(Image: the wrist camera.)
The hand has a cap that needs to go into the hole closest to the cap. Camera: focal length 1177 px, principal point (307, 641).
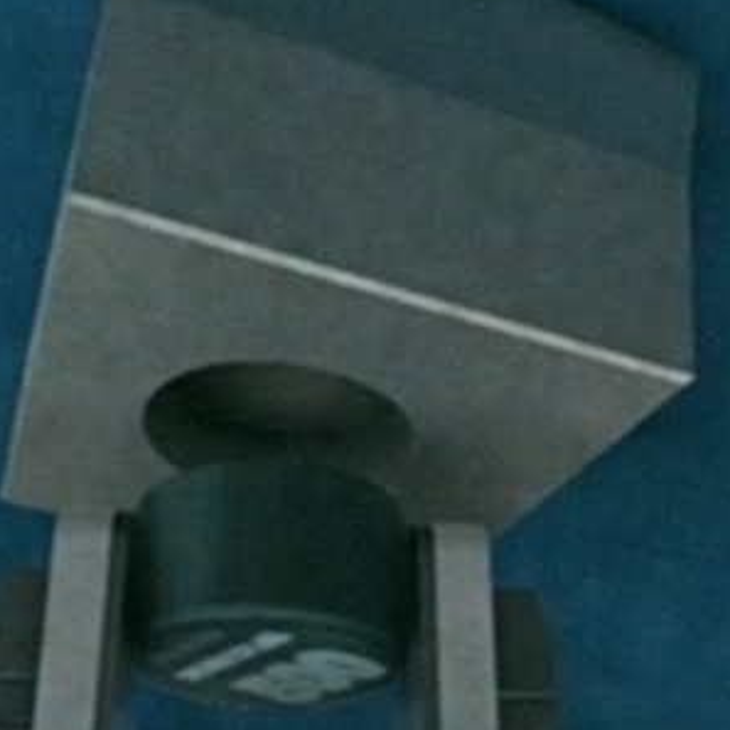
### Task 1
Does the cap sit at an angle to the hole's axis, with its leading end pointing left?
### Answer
yes
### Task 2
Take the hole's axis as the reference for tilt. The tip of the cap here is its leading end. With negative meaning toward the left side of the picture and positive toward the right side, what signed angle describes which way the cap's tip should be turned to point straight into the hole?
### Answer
+4°
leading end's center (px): (271, 524)
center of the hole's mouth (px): (279, 439)
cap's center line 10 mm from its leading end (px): (268, 615)
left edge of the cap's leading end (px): (134, 517)
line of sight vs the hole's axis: 60°
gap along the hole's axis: 10 mm
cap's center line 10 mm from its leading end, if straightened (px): (262, 615)
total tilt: 4°
